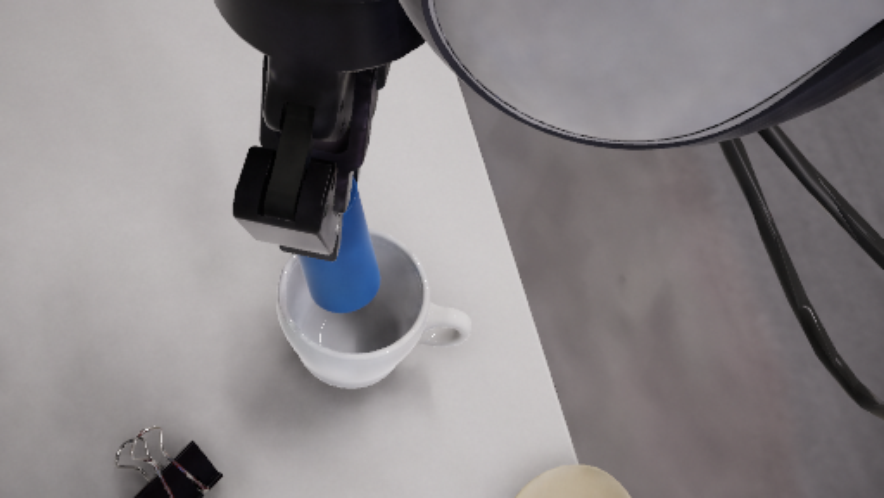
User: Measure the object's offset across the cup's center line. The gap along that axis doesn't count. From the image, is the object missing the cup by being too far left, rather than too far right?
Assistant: Yes
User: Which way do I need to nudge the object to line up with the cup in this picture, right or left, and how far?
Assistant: Right, 4 mm
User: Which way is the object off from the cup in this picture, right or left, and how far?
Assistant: Left, 4 mm
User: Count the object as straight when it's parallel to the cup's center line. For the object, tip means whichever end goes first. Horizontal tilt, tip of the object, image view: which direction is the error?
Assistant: Right
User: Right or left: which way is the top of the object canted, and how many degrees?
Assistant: Left, 11 degrees
